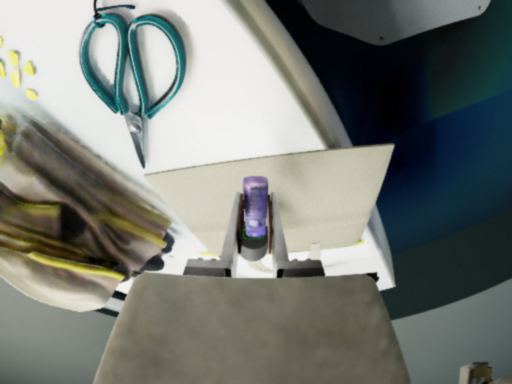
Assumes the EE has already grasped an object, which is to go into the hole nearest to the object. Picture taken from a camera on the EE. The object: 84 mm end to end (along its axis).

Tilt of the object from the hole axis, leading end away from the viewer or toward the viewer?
toward
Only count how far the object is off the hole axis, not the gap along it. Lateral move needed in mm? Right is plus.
-3.2 mm
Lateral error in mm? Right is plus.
3.2 mm
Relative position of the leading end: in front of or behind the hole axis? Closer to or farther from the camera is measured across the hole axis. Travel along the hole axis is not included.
in front
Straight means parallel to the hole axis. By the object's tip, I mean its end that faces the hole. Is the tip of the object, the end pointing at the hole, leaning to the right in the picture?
Yes
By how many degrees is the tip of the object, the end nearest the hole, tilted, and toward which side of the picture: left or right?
2° to the right
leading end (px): (255, 233)
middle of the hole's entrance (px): (253, 233)
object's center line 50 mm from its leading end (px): (255, 205)
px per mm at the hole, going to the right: 0.8
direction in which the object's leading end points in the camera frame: [0.01, 0.65, 0.76]
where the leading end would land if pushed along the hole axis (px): (255, 243)
